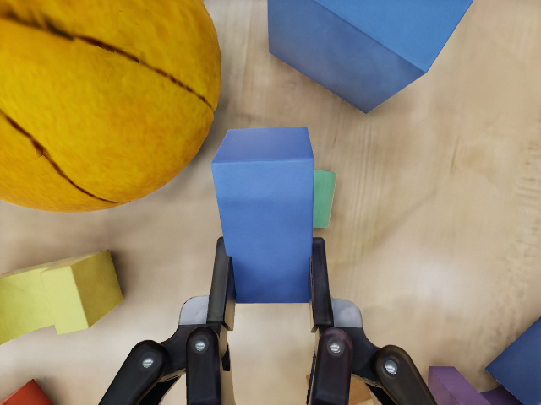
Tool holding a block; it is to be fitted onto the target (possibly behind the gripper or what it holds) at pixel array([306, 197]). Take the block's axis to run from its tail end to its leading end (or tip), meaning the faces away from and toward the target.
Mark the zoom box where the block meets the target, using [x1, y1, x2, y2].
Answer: [160, 130, 350, 320]
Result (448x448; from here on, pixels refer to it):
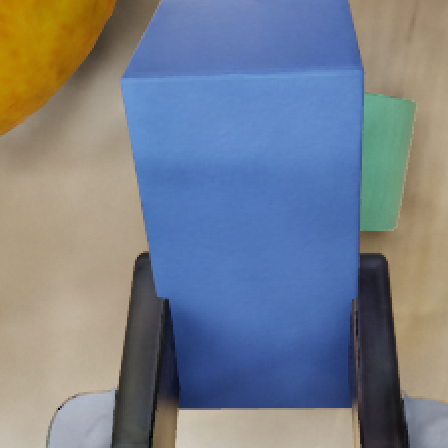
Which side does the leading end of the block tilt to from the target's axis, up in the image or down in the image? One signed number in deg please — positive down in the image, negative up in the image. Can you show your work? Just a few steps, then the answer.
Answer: Leading end at [263, 158]
30 mm back along its center line: [258, 241]
If it were straight, that would be at [262, 169]
The difference has a component of 74.1 px down in the image
At about 5.43 px/mm, that's 74.1 / 5.43 = 13.6 mm
Its tail end leans asin(13.6 / 30) = 27° that way, so its leading end points up in the image
Answer: -27
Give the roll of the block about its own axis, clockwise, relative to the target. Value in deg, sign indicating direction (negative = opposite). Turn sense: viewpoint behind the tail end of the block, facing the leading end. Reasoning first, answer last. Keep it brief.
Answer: Across its leading end, its midline runs from [182, 160] to [345, 155]
Matched to the target, that would run from [182, 148] to [344, 168]
So it's rolled about 10° counterclockwise
Answer: -10
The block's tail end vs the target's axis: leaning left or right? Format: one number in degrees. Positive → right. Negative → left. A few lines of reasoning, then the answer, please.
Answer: Leading end at [263, 158]
30 mm back along its center line: [258, 241]
If it were straight, that would be at [262, 169]
The difference has a component of 4.3 px left
At about 5.47 px/mm, that's 4.3 / 5.47 = 0.8 mm
Its tail end leans asin(0.8 / 30) = 2° that way, so its leading end points right
Answer: -2
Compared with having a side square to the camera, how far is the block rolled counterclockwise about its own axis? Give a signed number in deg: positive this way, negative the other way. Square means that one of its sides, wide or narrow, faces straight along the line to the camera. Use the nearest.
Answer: 6
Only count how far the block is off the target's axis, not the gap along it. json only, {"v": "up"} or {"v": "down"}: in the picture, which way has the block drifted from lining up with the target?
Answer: {"v": "up"}
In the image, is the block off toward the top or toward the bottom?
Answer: Top
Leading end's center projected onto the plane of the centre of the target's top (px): [264, 152]
